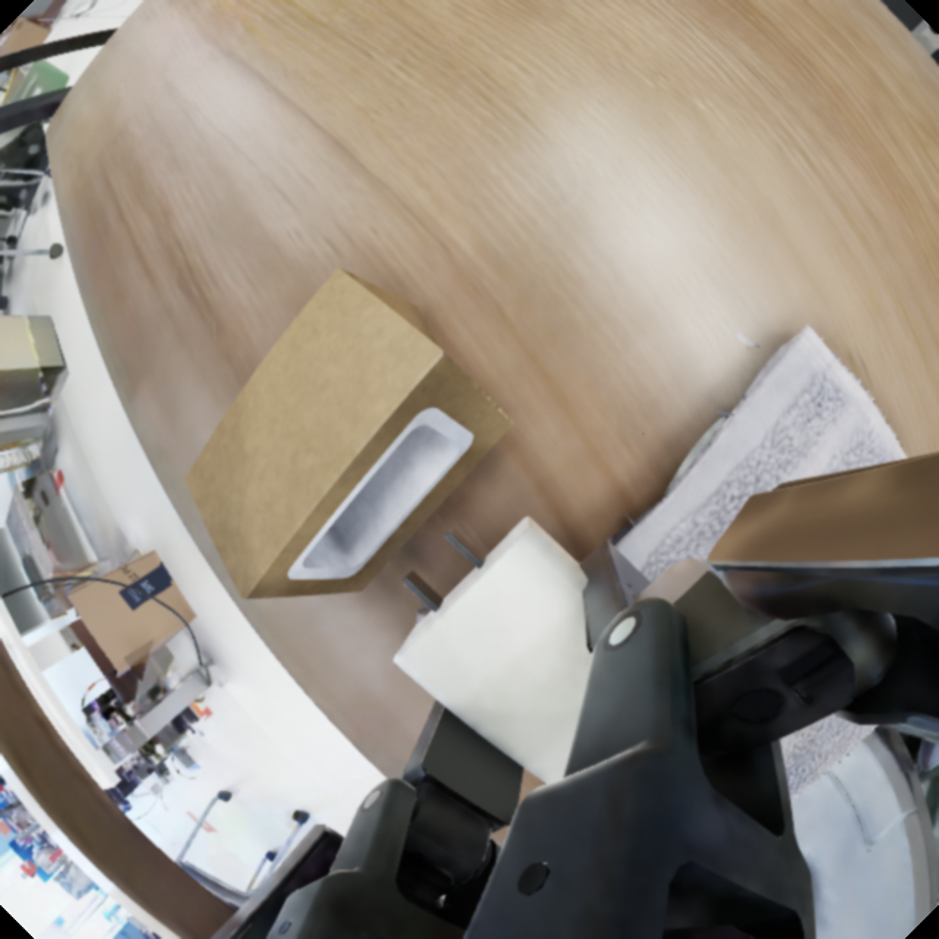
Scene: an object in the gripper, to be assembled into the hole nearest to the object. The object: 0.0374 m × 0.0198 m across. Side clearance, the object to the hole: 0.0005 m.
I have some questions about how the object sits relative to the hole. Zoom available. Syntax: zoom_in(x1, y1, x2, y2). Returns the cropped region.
zoom_in(130, 210, 680, 760)
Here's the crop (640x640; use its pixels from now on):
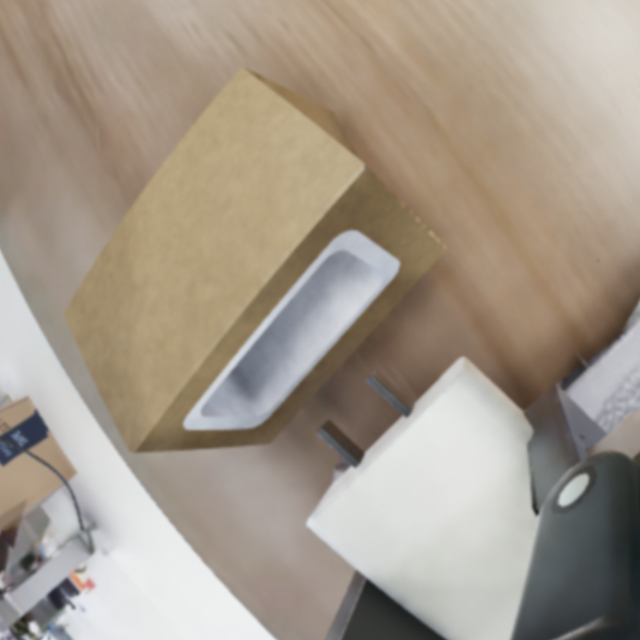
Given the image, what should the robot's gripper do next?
Swing the object's rear end 6 degrees left and 18 degrees towards the camera, pivoting on its leading end. Shift the object 1 mm left and 2 mm towards the camera. Then slide it straight in.
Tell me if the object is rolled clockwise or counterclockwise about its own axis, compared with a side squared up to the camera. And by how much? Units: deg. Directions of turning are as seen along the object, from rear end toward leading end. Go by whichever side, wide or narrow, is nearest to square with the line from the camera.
Counterclockwise, 17 degrees
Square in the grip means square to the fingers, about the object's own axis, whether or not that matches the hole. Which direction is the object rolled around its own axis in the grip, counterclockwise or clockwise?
Clockwise
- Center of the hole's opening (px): (294, 344)
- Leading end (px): (346, 400)
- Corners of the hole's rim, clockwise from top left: (337, 245), (389, 276), (263, 417), (193, 417)
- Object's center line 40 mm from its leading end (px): (512, 549)
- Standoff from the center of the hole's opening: 14 mm
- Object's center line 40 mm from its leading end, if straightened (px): (511, 579)
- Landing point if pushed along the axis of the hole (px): (299, 345)
